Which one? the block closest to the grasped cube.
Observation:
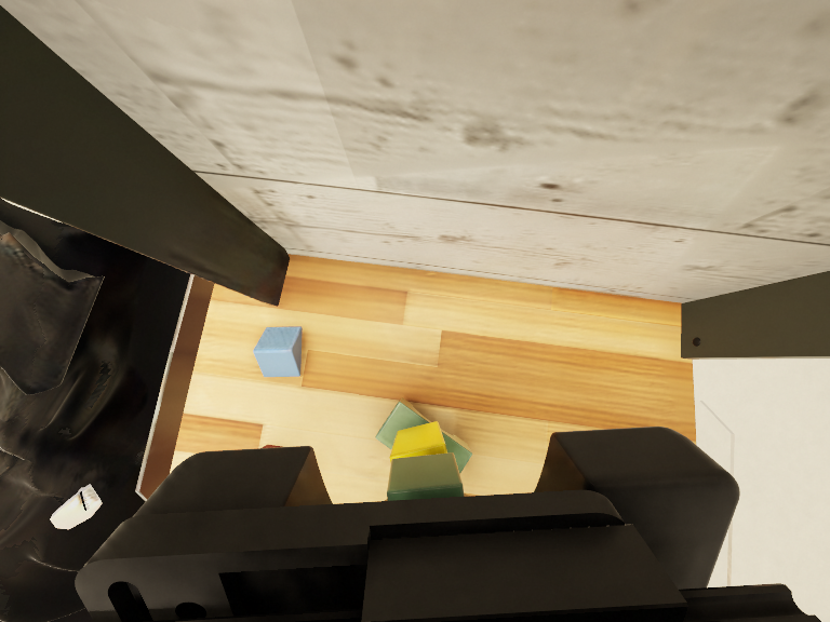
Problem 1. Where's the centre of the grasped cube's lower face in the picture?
(425, 485)
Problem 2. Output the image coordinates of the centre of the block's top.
(423, 479)
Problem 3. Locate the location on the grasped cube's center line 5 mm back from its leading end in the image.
(425, 491)
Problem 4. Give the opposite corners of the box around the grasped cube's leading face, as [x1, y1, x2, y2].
[391, 451, 459, 520]
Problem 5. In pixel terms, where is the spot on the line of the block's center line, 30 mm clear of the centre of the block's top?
(424, 506)
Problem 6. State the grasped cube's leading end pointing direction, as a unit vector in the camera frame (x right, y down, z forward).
[-0.01, 0.01, 1.00]
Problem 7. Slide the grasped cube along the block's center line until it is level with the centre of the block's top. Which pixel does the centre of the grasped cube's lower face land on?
(425, 479)
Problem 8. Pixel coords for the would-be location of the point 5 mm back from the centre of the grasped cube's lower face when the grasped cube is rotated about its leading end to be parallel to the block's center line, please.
(425, 489)
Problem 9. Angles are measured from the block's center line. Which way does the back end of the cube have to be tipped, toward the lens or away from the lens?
Toward the lens
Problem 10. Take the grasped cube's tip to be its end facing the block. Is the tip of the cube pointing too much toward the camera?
Yes
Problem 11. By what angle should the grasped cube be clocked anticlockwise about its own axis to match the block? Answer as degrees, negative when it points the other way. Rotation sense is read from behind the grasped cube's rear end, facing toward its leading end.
+7.8
